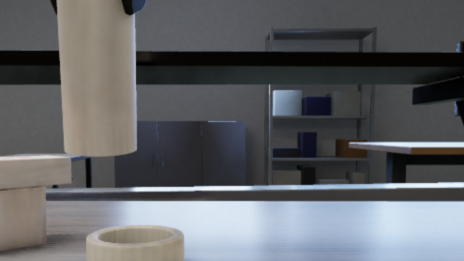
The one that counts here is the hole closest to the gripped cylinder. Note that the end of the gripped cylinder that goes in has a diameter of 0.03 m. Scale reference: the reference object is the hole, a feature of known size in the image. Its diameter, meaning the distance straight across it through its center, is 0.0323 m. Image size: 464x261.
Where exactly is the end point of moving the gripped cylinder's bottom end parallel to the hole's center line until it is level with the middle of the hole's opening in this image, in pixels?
(103, 235)
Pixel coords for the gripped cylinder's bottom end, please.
(101, 149)
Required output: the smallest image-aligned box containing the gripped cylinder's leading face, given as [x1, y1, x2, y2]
[64, 143, 136, 156]
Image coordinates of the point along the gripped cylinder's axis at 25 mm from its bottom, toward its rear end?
(99, 90)
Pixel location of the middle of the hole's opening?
(136, 233)
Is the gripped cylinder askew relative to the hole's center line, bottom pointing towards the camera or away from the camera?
away
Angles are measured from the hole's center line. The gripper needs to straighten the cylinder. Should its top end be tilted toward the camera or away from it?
away
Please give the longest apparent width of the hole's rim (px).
77
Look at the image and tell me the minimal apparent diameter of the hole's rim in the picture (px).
17
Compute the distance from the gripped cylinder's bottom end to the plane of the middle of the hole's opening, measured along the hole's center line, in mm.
37.2
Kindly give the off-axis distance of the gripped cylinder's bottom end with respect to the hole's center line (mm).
14.1
